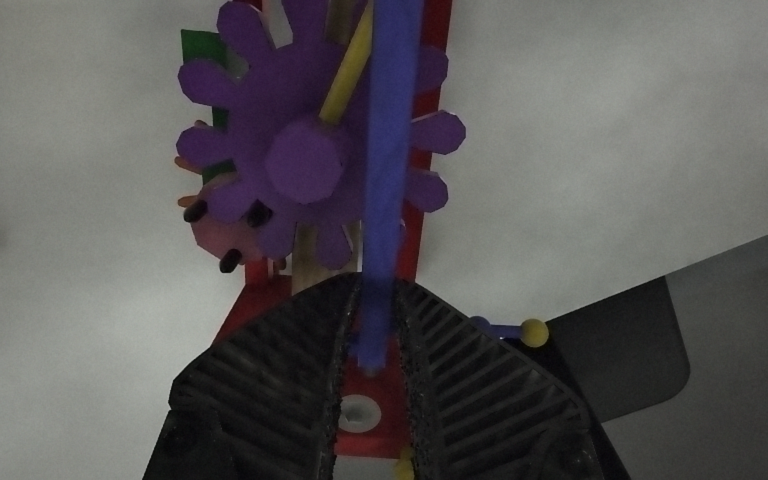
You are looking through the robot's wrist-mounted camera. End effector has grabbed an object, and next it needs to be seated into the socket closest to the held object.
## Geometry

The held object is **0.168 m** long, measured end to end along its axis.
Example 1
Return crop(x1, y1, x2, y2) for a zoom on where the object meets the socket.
crop(290, 300, 450, 460)
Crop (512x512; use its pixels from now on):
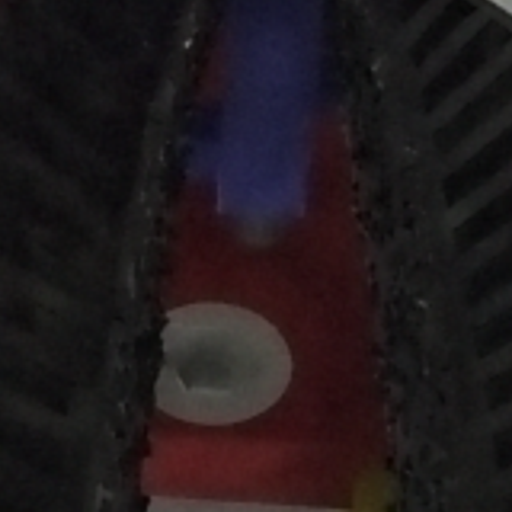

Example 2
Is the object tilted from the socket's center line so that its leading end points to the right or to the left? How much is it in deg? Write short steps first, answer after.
Leading end at (258, 231)
20 mm back along its center line: (268, 96)
If it were straight, that would be at (274, 59)
The difference has a component of 4.0 px to the left
At about 11.2 px/mm, that's 4.0 / 11.2 = 0.4 mm
Its back end leans asin(0.4 / 20) = 1° that way, so its leading end points to the right
So: right, 1°

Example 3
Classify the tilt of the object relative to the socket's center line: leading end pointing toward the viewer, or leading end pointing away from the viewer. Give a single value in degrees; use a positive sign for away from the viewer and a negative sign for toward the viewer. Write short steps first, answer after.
Leading end at (258, 231)
20 mm back along its center line: (268, 96)
If it were straight, that would be at (274, 59)
The difference has a component of 31.7 px toward the viewer
At about 6.58 px/mm, that's 31.7 / 6.58 = 4.8 mm
Its back end leans asin(4.8 / 20) = 14° that way, so its leading end points away from the viewer
So: 14

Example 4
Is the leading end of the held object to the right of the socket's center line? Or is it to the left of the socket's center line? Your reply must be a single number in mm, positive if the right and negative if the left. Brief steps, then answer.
Leading end at (258, 231), socket at (212, 362)
Gap along the axis ≈ 9.4 mm
Pushed straight in, it lands at (250, 305)
Its miss has a component of 33.1 px to the right
Scale that way ≈ 10.33 px/mm
Offset = 33.1 / 10.33 = 3.2 mm
So: 3.2

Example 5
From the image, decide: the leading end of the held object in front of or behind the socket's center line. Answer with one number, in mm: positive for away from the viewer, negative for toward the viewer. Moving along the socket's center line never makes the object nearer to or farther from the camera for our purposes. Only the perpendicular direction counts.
7.8

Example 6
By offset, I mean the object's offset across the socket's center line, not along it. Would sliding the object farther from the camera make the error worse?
Yes

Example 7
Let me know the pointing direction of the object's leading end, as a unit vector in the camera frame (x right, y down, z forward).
[-0.06, 0.78, 0.62]

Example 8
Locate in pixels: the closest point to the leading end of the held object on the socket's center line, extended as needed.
(218, 286)

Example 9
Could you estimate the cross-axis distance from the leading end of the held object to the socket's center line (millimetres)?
8.4 mm
